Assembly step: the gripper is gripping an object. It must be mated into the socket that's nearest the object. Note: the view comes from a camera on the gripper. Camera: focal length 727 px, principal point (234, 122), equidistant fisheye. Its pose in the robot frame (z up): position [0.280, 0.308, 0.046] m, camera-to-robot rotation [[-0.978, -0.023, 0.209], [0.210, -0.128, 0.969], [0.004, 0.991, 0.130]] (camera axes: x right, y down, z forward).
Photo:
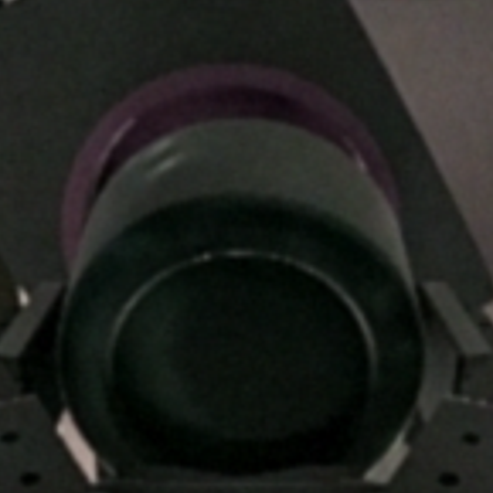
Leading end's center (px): (241, 282)
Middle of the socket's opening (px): (229, 236)
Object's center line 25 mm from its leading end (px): (241, 325)
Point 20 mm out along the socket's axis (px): (227, 260)
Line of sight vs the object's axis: 21°
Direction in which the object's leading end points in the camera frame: [0.01, -0.14, 0.99]
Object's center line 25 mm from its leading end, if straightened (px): (240, 324)
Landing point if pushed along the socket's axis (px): (242, 252)
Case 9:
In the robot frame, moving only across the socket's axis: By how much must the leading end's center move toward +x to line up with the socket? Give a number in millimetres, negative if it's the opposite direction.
3.3
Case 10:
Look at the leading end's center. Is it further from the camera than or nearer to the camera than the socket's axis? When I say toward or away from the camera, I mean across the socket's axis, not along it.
Further
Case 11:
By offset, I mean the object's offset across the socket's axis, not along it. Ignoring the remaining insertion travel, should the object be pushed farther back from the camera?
No.
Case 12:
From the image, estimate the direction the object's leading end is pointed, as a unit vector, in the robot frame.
[0.20, 0.98, -0.01]
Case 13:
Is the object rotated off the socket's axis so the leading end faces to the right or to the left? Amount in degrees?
0°
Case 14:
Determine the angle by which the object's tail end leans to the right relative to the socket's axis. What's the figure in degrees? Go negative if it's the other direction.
0
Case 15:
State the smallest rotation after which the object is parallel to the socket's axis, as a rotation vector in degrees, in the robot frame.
[0, 0, 0]
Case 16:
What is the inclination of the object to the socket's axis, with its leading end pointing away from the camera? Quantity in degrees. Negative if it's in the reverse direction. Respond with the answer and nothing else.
0
